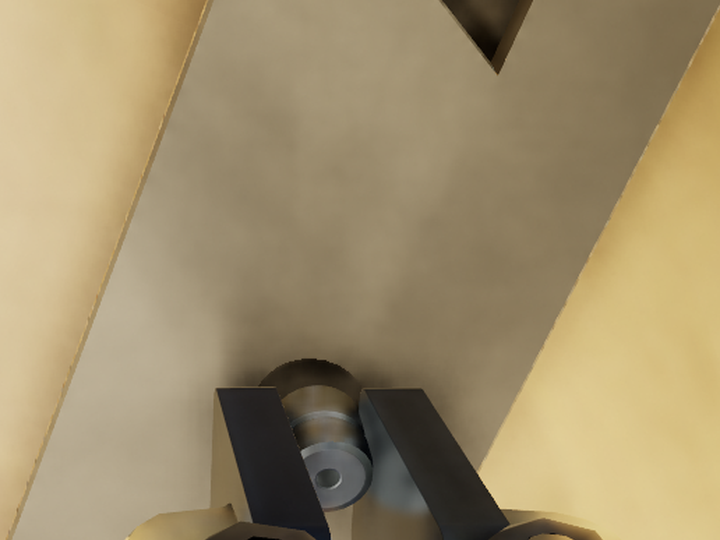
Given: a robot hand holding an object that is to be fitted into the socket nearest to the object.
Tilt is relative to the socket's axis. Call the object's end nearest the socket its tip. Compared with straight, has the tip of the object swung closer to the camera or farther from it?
closer
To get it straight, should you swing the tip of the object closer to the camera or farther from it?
farther
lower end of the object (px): (314, 420)
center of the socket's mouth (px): (309, 411)
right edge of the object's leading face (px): (359, 416)
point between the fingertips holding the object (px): (315, 467)
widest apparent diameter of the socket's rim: 118 px
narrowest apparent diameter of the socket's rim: 104 px
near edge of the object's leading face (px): (314, 383)
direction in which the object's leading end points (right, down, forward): [-0.02, -0.52, 0.85]
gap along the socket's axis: 2.8 mm
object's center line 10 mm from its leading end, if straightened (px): (314, 460)
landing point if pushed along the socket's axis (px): (314, 409)
